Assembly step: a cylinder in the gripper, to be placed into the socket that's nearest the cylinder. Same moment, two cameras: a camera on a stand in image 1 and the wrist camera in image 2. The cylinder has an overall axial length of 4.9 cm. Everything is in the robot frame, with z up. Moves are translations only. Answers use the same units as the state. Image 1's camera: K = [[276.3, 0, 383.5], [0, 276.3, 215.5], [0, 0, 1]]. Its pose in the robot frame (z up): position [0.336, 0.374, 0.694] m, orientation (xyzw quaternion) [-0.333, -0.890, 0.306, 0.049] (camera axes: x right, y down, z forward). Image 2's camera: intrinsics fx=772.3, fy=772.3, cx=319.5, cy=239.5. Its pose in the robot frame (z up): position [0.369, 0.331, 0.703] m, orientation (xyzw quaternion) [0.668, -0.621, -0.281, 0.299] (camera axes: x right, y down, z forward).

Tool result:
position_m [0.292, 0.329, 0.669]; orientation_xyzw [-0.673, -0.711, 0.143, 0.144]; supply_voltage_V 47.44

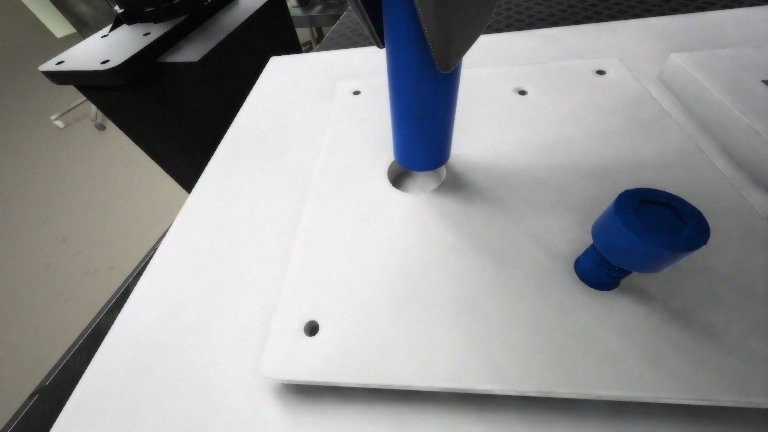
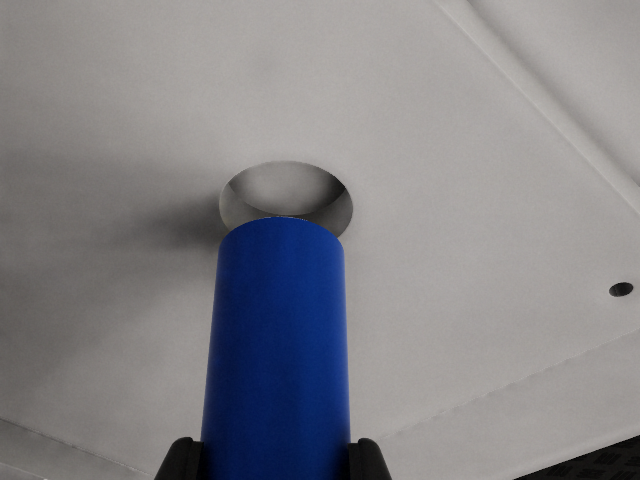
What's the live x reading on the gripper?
0.292
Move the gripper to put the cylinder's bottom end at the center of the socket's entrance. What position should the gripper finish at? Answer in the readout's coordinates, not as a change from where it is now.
[0.294, 0.329, 0.663]
